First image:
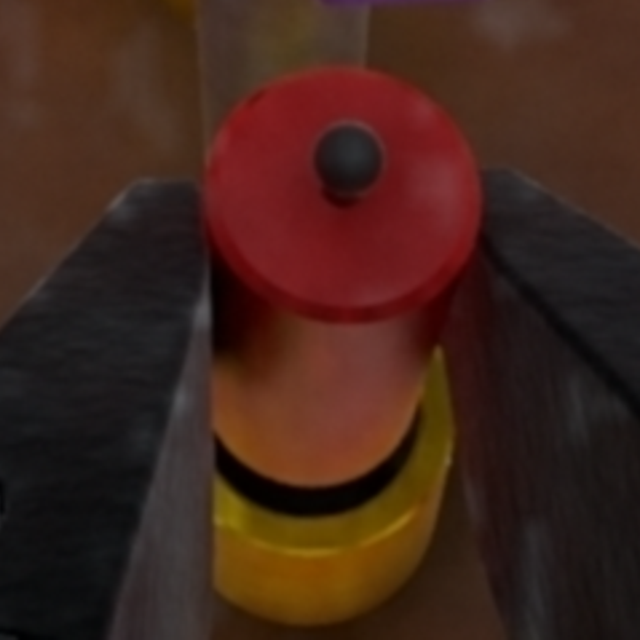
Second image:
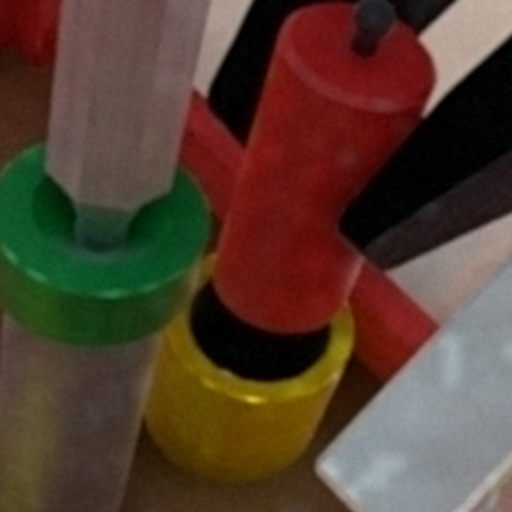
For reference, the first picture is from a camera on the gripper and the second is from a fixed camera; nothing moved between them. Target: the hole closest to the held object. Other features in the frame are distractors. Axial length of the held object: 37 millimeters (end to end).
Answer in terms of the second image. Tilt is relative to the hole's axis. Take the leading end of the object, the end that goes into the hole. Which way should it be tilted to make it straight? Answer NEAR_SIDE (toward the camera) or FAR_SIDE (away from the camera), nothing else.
FAR_SIDE
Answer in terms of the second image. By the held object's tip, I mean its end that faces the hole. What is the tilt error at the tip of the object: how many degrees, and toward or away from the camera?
3.8° toward the camera
